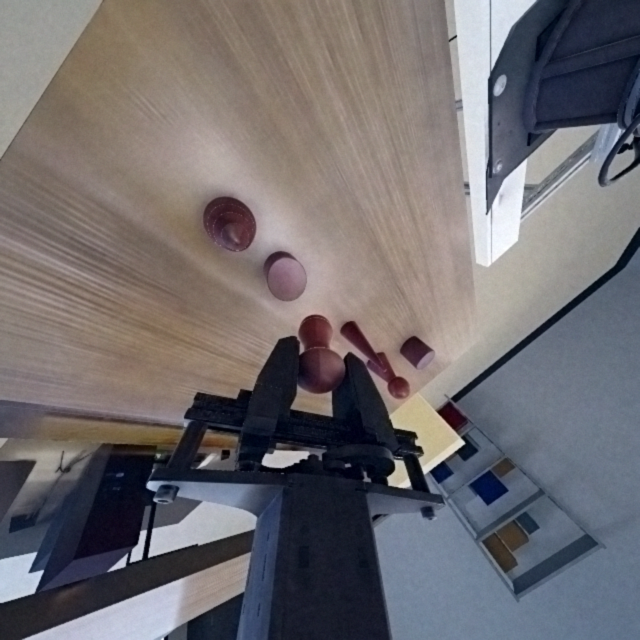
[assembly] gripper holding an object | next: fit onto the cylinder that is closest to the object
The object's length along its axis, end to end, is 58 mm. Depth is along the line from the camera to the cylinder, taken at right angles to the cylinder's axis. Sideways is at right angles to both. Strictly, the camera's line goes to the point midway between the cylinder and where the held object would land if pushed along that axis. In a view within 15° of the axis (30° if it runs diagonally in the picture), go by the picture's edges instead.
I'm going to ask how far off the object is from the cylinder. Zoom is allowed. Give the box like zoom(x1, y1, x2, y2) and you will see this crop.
zoom(210, 240, 440, 470)
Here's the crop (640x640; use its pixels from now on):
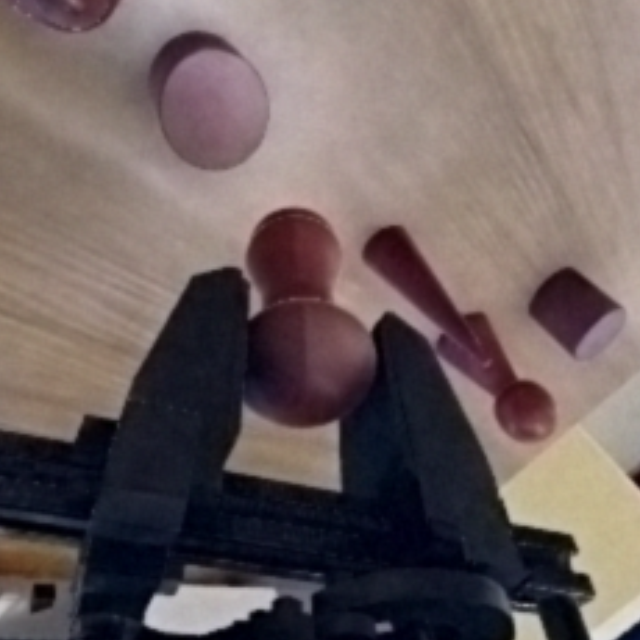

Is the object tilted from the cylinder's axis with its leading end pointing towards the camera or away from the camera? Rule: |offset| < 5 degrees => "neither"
Away

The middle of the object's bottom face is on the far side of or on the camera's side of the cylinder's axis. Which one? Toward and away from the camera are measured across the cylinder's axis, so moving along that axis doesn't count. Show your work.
Leading end at x=292, y=244, cylinder at x=216, y=114
Gap along the axis ≈ 45.2 mm
Pushed straight on, it lands at x=240, y=165
Its miss has a component of 55.1 px away from the camera
Scale that way ≈ 2.74 px/mm
Offset = 55.1 / 2.74 = 20.1 mm
Final answer: Far side
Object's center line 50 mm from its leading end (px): x=305, y=378
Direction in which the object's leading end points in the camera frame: [-0.07, -0.48, 0.88]
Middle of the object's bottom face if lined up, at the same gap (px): x=268, y=189
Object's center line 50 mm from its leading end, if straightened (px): x=387, y=385
